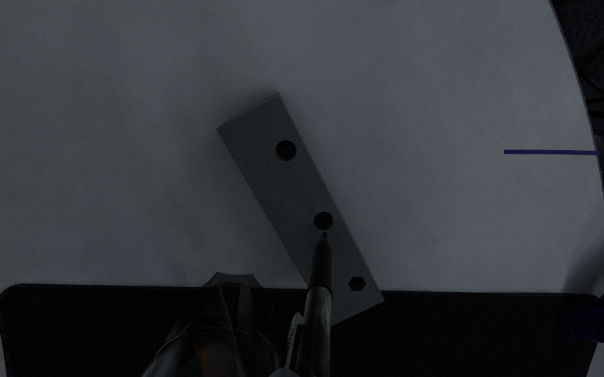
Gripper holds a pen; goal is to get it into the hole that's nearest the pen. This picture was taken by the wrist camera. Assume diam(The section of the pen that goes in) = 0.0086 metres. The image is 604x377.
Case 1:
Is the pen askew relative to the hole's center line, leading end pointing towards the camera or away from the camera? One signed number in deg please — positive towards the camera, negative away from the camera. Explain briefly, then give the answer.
Leading end at (324, 233)
50 mm back along its center line: (321, 274)
If it were straight, that would be at (340, 286)
The difference has a component of 16.0 px towards the camera
At about 2.39 px/mm, that's 16.0 / 2.39 = 6.7 mm
Its back end leans asin(6.7 / 50) = 8° that way, so its leading end points away from the camera
Answer: -8
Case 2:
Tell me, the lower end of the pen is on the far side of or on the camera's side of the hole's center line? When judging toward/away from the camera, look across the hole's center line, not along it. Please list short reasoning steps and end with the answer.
Leading end at (324, 233), hole at (323, 221)
Gap along the axis ≈ 3.9 mm
Pushed straight in, it lands at (324, 230)
Its miss has a component of 9.0 px away from the camera
Scale that way ≈ 1.83 px/mm
Offset = 9.0 / 1.83 = 4.9 mm
Answer: Far side
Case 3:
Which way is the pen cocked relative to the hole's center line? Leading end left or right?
Right
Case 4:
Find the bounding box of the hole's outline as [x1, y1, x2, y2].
[313, 211, 333, 230]
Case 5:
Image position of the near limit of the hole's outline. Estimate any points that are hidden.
(320, 212)
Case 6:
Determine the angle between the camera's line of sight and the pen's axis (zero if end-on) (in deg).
18 degrees
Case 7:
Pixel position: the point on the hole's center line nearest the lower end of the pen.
(324, 224)
